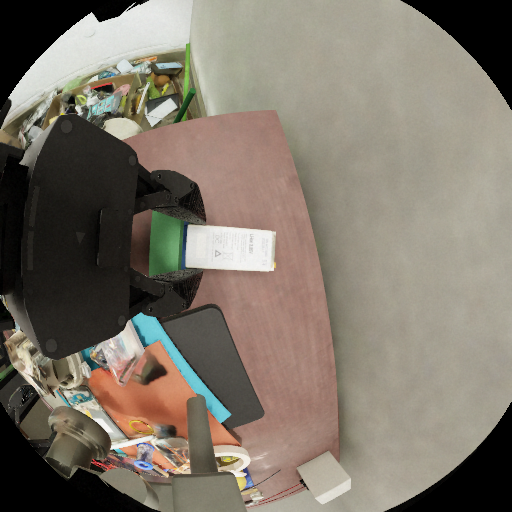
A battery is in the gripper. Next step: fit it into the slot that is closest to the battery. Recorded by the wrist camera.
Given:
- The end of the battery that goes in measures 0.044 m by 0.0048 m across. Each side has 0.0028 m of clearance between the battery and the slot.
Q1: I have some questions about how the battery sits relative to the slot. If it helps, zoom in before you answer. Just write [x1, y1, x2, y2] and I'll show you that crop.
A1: [140, 160, 300, 320]
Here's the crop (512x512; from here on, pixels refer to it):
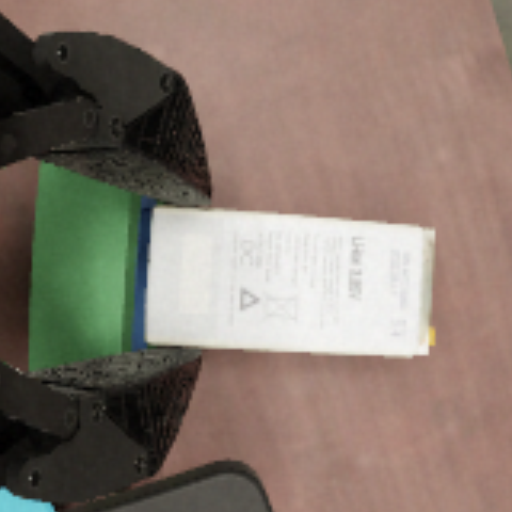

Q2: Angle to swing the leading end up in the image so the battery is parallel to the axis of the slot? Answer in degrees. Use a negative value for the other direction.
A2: 0.8

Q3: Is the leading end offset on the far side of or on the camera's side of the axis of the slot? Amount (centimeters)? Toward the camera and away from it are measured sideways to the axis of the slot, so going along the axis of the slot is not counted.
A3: Can't tell exactly from this view: probably between 1.5 cm to the camera's side and 0.4 cm to the camera's side. I'd look again from closer, or from another side.

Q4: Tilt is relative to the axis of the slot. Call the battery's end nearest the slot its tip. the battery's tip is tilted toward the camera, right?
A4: yes

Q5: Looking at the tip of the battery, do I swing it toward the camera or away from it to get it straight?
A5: Away

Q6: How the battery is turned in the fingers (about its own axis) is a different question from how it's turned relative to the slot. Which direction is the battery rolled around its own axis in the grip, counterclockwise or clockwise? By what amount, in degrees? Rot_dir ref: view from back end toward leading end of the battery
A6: clockwise, 1.6°

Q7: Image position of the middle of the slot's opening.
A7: (142, 282)

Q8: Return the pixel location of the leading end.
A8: (147, 274)

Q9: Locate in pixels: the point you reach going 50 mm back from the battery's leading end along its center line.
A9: (302, 284)

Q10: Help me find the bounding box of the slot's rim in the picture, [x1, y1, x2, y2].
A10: [132, 206, 154, 359]

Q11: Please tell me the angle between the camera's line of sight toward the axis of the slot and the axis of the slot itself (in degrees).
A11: 65.0°

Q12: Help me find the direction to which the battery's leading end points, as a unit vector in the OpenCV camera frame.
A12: [-0.97, -0.06, -0.25]

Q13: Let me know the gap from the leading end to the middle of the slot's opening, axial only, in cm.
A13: 0.5 cm

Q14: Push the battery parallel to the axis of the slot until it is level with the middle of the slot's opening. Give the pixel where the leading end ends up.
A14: (133, 273)

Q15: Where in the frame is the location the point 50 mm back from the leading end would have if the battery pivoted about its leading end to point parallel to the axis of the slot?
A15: (300, 285)
